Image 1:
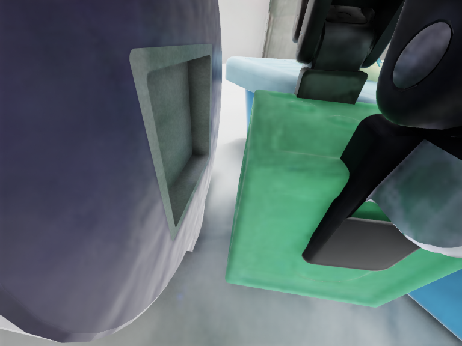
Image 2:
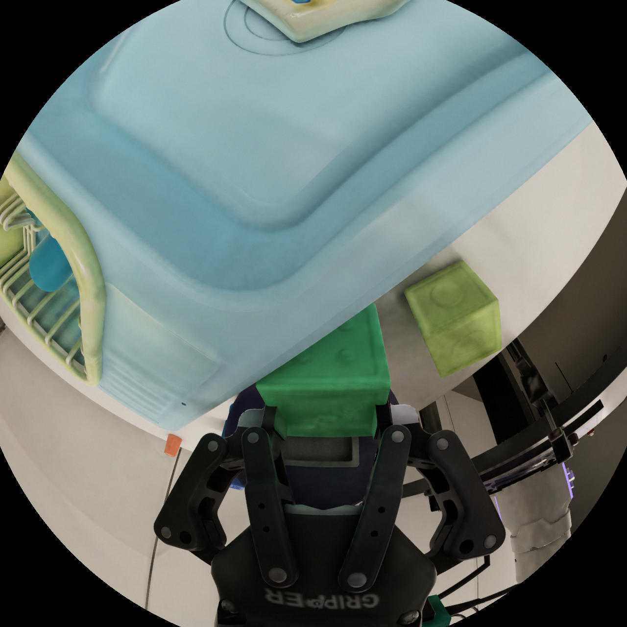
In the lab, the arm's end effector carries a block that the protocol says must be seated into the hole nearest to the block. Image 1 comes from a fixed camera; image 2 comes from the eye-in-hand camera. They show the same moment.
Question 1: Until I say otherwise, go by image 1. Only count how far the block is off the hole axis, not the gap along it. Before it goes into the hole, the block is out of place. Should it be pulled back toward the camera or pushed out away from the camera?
Pushed out
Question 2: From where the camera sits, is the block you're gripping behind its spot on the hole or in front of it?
In front
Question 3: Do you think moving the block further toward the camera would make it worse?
Yes
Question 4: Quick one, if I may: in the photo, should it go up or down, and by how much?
Up, 14.3 mm
